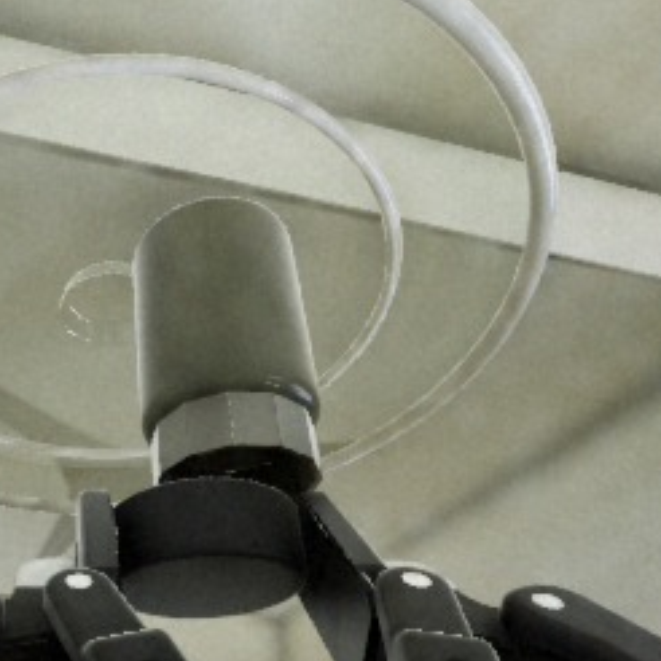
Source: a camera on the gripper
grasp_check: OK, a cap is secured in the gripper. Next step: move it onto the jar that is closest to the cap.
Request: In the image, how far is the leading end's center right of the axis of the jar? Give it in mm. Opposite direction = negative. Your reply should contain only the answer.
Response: -9.1
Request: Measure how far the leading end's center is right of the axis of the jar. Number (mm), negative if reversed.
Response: -9.1
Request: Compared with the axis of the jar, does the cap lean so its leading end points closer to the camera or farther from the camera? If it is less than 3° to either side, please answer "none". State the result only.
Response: none
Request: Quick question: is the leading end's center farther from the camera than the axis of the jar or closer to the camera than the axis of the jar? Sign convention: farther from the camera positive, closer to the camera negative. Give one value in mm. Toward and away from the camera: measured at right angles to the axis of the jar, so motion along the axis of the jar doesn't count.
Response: 1.8
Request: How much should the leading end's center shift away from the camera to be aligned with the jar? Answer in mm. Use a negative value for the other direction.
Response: -1.8
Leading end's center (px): (198, 518)
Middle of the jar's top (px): (236, 486)
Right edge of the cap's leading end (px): (297, 510)
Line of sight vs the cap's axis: 65°
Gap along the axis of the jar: 6.3 mm
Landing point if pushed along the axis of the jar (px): (196, 493)
